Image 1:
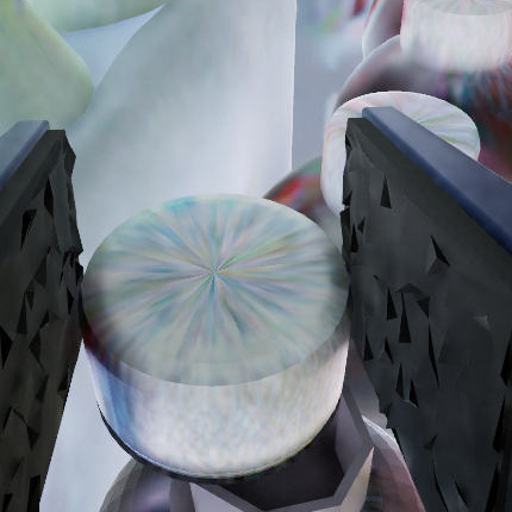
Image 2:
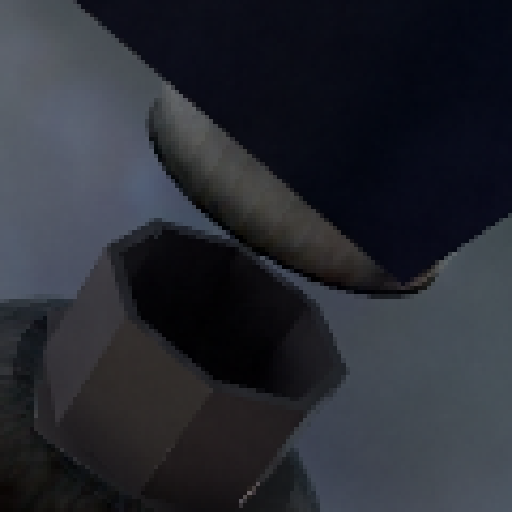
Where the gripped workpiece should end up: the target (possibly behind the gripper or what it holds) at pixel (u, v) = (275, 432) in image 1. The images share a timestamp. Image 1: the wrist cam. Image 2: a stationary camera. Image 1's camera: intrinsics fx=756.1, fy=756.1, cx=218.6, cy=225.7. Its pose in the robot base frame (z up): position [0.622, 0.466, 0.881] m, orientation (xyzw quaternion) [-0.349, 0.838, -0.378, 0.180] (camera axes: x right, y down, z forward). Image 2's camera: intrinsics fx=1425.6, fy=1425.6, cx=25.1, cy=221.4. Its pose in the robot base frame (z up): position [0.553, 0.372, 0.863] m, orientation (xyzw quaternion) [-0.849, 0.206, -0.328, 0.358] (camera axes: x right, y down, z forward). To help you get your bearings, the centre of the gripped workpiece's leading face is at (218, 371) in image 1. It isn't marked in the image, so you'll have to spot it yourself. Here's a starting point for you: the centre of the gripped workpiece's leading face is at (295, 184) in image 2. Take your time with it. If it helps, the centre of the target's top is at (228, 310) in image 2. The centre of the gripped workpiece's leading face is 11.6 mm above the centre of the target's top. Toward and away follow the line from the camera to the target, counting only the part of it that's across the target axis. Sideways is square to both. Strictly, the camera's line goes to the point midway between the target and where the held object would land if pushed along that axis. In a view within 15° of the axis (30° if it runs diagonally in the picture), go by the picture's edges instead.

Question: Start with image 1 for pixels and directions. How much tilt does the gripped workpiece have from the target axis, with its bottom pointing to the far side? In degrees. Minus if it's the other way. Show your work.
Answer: If it were straight, the gripped workpiece would be seen about 39° from end-on
It's seen about 37° from end-on
Its rear end leans 39 - 37 = 2° to the near side, so its bottom points to the far side
Final answer: 2

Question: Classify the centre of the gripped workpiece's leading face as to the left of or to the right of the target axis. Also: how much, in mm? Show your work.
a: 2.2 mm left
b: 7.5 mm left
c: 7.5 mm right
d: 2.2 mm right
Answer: Bottom at (218, 371), target at (275, 432)
Gap along the axis ≈ 11.6 mm
Pushed straight on, it lands at (221, 424)
Its miss has a component of 54.0 px left
Scale that way ≈ 7.19 px/mm
Offset = 54.0 / 7.19 = 7.5 mm
Final answer: b

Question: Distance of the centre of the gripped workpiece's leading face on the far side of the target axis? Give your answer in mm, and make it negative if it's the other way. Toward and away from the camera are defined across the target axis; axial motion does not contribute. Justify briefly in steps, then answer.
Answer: Image 1: bottom at (218, 371), target at (275, 432)
Image 2: bottom at (295, 184), target at (228, 310)
Let g be the gap along the axis, d the offset away from image 1's camera, and s the offset to the right in image 1
s ≈ -7.5 mm
In image 1 it looks 7.3 mm out along the axis: 0.56 g + 0.82 d + 0.05 s = 7.3
In image 2 it looks 13.8 mm out along the axis: 0.86 g + 0.19 d - 0.47 s = 13.8
Solving: g = 11.6 mm, d = 1.4 mm
Final answer: 1.4

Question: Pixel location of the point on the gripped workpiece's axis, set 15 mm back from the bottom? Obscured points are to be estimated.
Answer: (214, 292)

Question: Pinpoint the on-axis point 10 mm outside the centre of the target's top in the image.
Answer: (276, 387)

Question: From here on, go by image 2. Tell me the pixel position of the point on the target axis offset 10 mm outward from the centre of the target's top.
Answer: (279, 233)

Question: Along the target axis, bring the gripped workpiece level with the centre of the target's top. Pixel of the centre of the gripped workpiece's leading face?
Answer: (237, 270)

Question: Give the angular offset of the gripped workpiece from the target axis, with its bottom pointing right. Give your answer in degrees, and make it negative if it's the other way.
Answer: 1

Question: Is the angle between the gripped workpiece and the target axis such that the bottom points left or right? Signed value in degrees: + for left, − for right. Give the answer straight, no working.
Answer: -1
